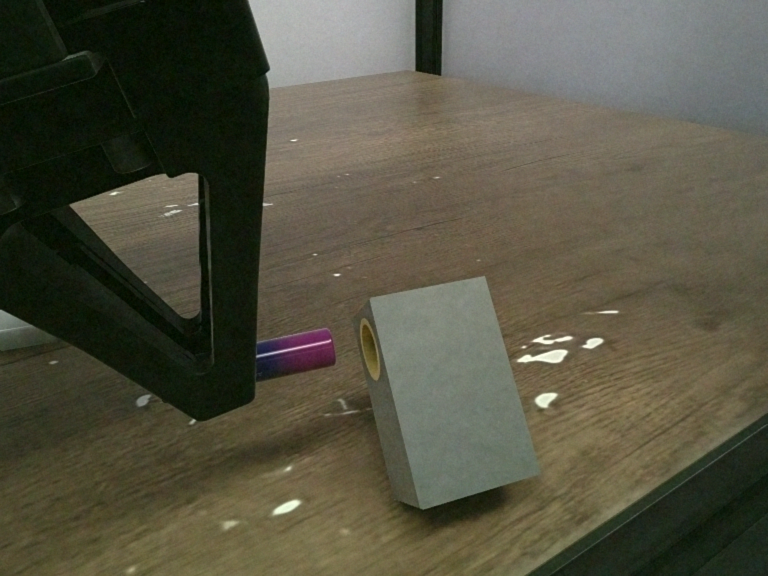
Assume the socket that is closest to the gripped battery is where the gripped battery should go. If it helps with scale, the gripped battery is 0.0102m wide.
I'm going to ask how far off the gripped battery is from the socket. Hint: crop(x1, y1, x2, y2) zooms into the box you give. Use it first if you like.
crop(240, 250, 410, 420)
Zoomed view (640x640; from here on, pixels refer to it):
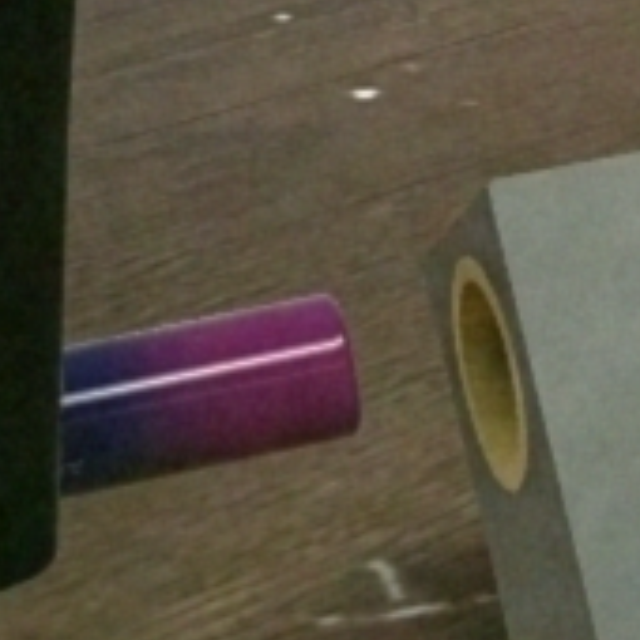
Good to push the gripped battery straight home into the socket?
Not yet. Shift the gripped battery 2.8 mm down in the image. Then slide it straight in.
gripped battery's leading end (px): (348, 363)
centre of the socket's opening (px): (488, 373)
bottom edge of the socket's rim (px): (507, 468)
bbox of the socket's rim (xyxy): [459, 280, 518, 467]
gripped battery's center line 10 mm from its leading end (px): (207, 393)
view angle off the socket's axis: 76 degrees
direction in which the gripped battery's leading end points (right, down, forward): [0.95, -0.18, 0.25]
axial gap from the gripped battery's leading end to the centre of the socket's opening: 9.7 mm
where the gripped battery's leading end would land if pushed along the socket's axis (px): (479, 335)
